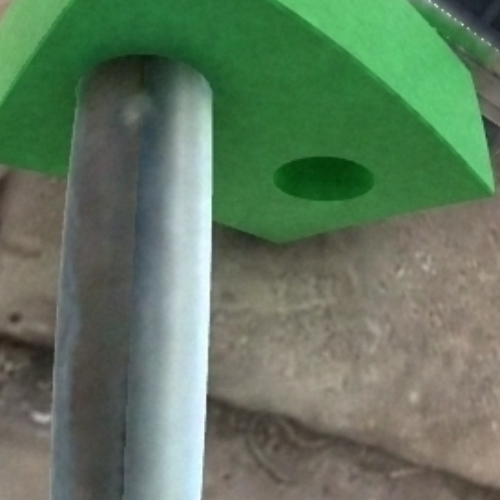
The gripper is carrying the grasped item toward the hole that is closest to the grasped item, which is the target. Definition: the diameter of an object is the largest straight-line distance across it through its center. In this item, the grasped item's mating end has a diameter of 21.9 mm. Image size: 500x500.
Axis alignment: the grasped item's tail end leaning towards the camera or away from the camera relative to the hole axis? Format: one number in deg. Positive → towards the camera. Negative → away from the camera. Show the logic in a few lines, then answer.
If it were straight, the grasped item would be seen about 54° from end-on
It's seen about 54° from end-on
Its tail end leans 54 - 54 = 0°
Final answer: 0

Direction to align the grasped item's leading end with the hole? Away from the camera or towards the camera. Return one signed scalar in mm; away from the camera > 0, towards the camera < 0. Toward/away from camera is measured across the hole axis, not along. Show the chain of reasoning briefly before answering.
Leading end at (145, 91), hole at (144, 97)
Gap along the axis ≈ 0.7 mm
Pushed straight in, it lands at (145, 88)
Its miss has a component of 8.8 px towards the camera
Scale that way ≈ 3.27 px/mm
Offset = 8.8 / 3.27 = 2.7 mm
Final answer: 2.7

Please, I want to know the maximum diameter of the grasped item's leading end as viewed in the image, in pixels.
133 px

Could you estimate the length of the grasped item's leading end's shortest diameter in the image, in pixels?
73 px

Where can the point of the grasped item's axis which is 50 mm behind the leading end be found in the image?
(134, 395)

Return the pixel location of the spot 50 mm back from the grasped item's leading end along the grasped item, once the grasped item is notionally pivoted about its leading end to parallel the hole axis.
(128, 395)

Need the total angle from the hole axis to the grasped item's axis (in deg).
1 degree
